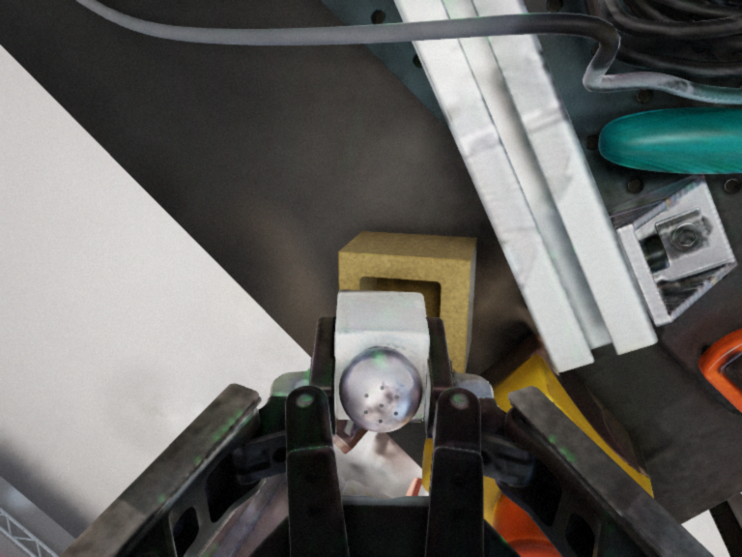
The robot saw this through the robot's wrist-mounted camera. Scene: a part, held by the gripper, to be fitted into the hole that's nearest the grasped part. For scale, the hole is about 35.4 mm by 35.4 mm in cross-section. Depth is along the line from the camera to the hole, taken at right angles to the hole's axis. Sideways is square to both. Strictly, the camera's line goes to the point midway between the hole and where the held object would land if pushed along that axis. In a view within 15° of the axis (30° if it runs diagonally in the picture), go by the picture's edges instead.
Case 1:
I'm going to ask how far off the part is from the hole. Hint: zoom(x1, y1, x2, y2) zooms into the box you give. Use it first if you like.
zoom(180, 220, 510, 550)
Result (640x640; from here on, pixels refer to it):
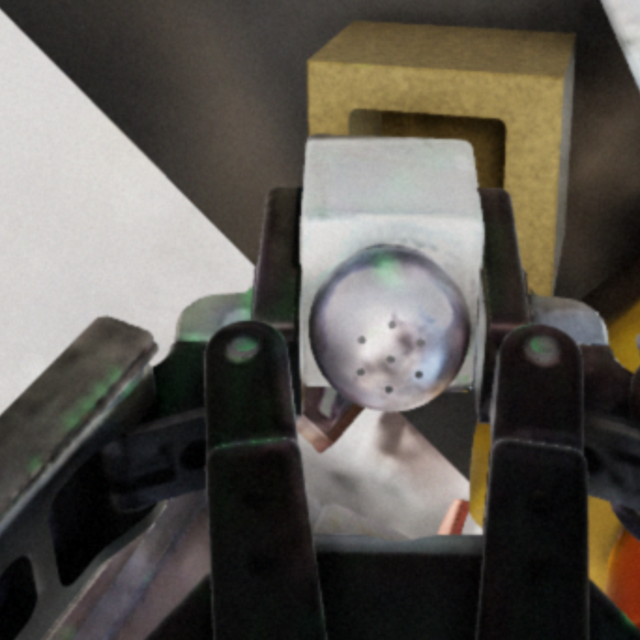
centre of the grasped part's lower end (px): (386, 215)
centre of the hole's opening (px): (425, 188)
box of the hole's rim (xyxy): [348, 107, 506, 268]
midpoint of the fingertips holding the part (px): (387, 227)
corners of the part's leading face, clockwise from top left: (307, 131), (472, 139), (462, 297), (302, 290)
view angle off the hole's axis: 24°
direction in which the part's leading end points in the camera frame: [0.01, -0.16, 0.99]
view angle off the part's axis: 15°
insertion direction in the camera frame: [0.24, -0.29, 0.93]
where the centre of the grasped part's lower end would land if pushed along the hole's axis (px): (402, 188)
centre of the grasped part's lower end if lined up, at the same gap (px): (410, 215)
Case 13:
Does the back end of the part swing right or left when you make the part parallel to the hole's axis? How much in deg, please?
8° left
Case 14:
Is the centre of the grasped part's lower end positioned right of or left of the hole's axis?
left
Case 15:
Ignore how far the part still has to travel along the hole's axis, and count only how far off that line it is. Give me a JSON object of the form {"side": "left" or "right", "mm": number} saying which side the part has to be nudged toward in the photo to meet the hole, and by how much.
{"side": "right", "mm": 4.5}
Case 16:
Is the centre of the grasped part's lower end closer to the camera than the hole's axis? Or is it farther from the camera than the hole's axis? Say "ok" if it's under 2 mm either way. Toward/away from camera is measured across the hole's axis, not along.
farther
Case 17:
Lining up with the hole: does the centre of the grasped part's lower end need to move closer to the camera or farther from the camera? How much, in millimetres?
2.9 mm closer
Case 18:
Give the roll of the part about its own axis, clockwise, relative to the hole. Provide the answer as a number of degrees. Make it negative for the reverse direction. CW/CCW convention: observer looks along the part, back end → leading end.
+1
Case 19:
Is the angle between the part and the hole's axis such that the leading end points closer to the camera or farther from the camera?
farther
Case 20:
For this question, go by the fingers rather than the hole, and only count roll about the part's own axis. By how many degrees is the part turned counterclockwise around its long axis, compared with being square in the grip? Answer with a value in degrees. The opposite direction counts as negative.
-2
